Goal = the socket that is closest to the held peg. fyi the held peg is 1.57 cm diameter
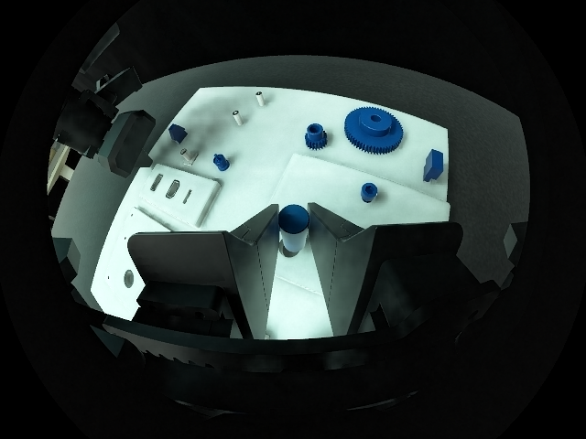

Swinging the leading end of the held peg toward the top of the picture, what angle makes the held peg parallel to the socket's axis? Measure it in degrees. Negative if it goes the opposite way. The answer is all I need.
0.4
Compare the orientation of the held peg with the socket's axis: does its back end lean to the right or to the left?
right
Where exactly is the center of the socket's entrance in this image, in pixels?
(289, 246)
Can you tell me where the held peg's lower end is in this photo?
(294, 241)
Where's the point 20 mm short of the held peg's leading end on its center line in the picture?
(294, 234)
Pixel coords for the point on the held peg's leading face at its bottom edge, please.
(294, 252)
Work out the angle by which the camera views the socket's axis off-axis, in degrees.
15.6
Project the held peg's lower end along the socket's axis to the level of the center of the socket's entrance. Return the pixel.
(296, 243)
